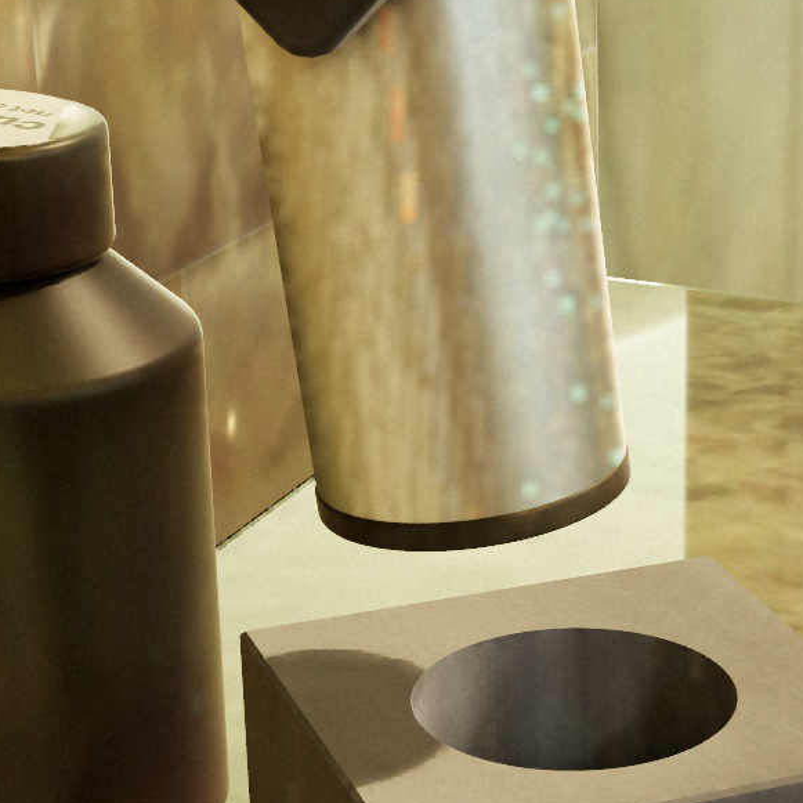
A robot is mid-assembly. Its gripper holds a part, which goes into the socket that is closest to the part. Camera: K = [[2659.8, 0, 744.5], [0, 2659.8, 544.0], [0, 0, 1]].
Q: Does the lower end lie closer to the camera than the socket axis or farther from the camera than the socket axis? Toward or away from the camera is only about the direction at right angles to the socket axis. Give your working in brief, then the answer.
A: Lower end at x=475, y=491, socket at x=574, y=695
Gap along the axis ≈ 20.5 mm
Pushed straight in, it lands at x=479, y=679
Its miss has a component of 17.8 px farther from the camera
Scale that way ≈ 4.29 px/mm
Offset = 17.8 / 4.29 = 4.1 mm
=> farther
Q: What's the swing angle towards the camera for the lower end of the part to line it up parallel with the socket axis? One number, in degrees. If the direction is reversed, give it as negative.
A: -1
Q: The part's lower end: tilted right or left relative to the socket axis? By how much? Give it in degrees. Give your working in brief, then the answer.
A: Lower end at x=475, y=491
30 mm back along its center line: x=432, y=197
If it were straight, that would be at x=469, y=196
The difference has a component of 36.7 px left
At about 10.64 px/mm, that's 36.7 / 10.64 = 3.4 mm
Its rear end leans asin(3.4 / 30) = 7° that way, so its lower end points right
=> 7° right
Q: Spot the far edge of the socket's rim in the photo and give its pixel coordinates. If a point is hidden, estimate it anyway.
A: x=571, y=627
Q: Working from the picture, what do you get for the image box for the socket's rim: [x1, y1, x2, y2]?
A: [410, 628, 736, 770]
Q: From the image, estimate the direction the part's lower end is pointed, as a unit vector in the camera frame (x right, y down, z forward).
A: [0.10, 0.92, 0.38]
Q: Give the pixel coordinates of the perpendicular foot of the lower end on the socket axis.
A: x=573, y=506
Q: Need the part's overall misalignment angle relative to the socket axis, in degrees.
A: 7
